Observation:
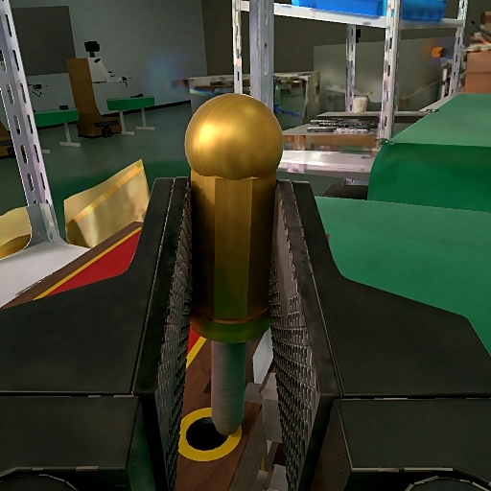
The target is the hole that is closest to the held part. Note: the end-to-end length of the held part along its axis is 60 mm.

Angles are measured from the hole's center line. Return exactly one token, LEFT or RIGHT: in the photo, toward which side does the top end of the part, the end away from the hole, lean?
RIGHT
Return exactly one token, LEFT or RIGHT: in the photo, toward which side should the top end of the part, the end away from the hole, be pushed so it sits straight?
LEFT
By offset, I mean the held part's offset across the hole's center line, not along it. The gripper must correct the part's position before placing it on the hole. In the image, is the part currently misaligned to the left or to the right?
To the right
